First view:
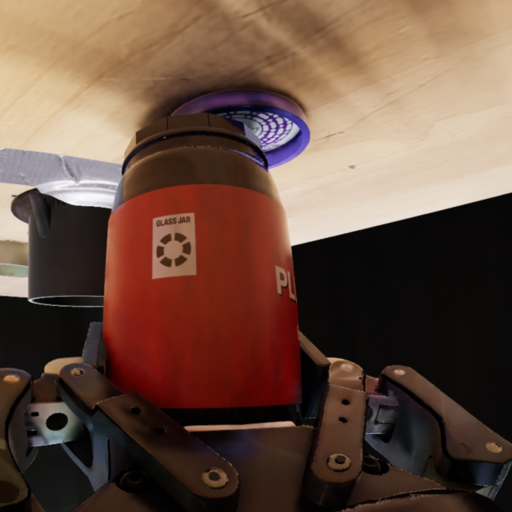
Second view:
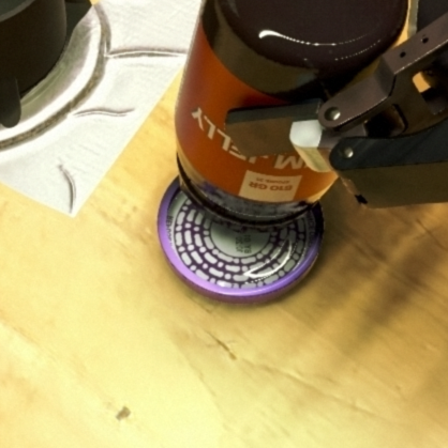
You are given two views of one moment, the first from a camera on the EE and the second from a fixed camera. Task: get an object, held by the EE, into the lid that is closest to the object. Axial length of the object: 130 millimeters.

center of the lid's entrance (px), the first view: [237, 144]
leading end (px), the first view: [193, 154]
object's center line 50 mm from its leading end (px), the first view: [198, 263]
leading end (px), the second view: [249, 170]
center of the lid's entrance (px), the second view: [240, 222]
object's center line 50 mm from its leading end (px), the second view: [272, 102]
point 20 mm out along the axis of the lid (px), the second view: [242, 197]
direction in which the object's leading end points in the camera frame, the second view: [-0.22, 0.57, 0.80]
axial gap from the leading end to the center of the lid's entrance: 6.0 mm
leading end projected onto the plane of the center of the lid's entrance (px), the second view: [249, 178]
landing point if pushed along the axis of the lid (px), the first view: [192, 142]
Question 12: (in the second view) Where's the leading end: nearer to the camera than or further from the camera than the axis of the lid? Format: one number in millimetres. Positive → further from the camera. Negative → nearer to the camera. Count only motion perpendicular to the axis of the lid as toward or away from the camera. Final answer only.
20.6
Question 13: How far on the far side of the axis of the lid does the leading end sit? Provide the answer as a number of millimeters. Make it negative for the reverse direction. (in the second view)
20.6
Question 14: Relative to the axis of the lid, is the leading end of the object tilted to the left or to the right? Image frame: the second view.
left
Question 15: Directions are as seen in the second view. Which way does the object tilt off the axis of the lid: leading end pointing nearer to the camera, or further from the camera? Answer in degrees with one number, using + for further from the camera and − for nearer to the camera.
-2
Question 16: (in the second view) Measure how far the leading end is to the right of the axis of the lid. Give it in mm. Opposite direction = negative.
2.2
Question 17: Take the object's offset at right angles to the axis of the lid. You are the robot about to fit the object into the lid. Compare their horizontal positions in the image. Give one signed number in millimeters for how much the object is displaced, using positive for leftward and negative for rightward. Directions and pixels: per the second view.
-2.2 mm
